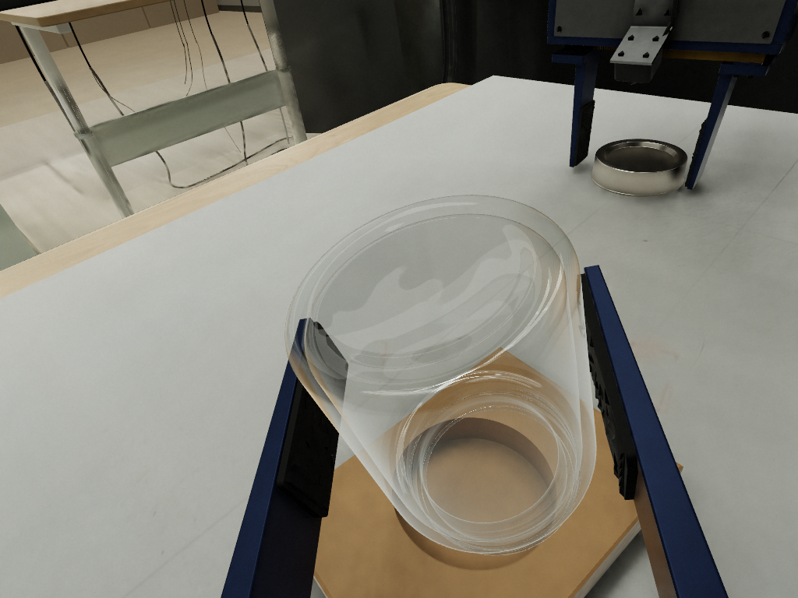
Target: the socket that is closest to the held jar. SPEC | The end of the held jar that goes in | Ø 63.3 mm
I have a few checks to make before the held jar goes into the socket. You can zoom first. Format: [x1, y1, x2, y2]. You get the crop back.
[300, 108, 790, 598]
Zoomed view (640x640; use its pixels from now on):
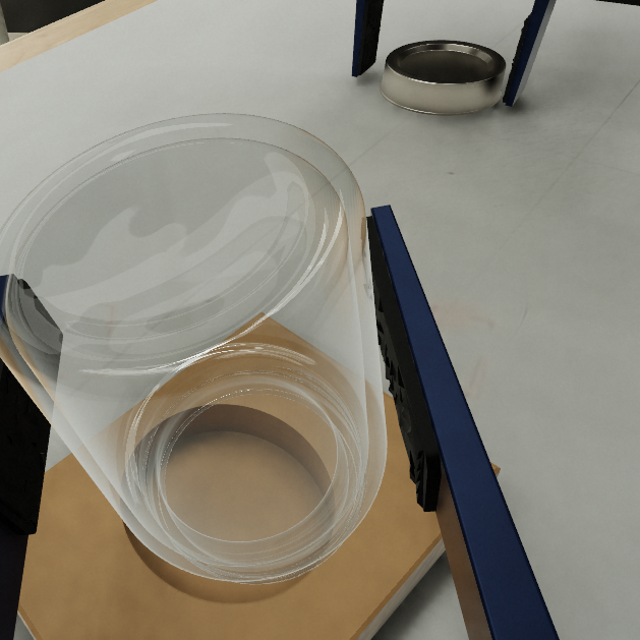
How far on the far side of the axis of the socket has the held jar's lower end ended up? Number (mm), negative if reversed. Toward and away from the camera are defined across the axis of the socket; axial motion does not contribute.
-1.6
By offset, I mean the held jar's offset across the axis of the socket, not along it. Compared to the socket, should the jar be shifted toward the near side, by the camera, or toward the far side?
Toward the far side, 1.6 mm.
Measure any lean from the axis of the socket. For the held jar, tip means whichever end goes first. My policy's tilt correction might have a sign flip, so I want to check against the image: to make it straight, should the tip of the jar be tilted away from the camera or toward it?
The tip should be tilted toward the camera.
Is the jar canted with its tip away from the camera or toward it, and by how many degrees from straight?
Tip away from the camera, 5°
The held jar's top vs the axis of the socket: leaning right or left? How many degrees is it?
11 degrees left
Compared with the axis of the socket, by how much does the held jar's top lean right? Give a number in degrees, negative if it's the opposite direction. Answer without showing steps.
-11
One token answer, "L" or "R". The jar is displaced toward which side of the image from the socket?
R
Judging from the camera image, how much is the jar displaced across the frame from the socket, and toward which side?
8.7 mm toward the right
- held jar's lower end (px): [253, 475]
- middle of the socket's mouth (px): [224, 490]
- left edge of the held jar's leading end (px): [154, 479]
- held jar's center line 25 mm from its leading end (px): [236, 430]
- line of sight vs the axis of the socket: 30 degrees
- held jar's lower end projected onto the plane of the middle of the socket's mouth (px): [253, 497]
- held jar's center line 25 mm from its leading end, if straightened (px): [254, 424]
